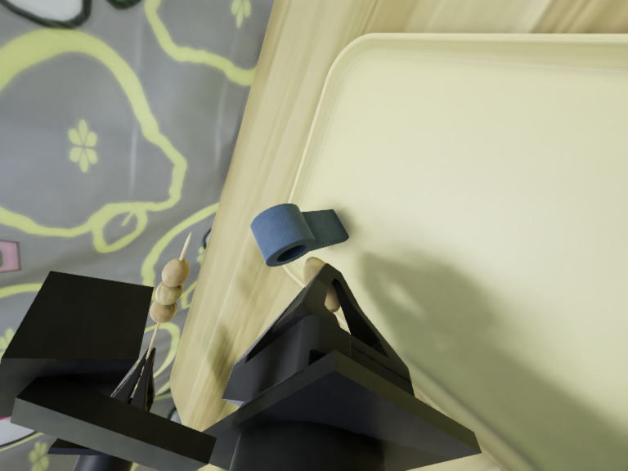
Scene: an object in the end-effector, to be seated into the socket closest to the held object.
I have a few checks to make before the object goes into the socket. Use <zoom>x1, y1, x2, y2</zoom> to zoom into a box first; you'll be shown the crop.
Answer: <zoom>260, 210, 380, 330</zoom>
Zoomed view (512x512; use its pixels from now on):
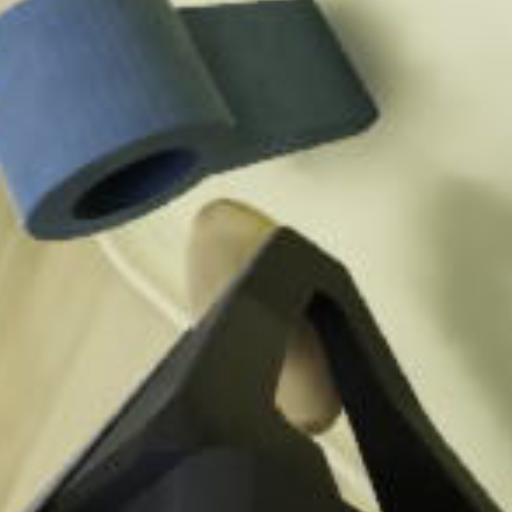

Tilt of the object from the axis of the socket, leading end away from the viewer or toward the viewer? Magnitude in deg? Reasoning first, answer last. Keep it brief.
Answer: If it were straight, the object would be seen about 74° from end-on
It's seen about 76° from end-on
Its back end leans 76 - 74 = 2° away from the viewer, so its leading end points toward the viewer
=> toward, 2 deg

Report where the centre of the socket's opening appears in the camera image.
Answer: (134, 184)

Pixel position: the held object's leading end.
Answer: (209, 202)

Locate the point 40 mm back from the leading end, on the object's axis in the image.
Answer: (316, 419)

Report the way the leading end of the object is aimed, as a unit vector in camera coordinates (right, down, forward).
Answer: [-0.44, -0.85, 0.31]

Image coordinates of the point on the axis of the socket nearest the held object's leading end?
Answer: (157, 233)

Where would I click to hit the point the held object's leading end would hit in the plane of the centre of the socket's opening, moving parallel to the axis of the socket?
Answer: (185, 153)

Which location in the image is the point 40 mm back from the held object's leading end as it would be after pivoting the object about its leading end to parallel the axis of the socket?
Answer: (317, 419)
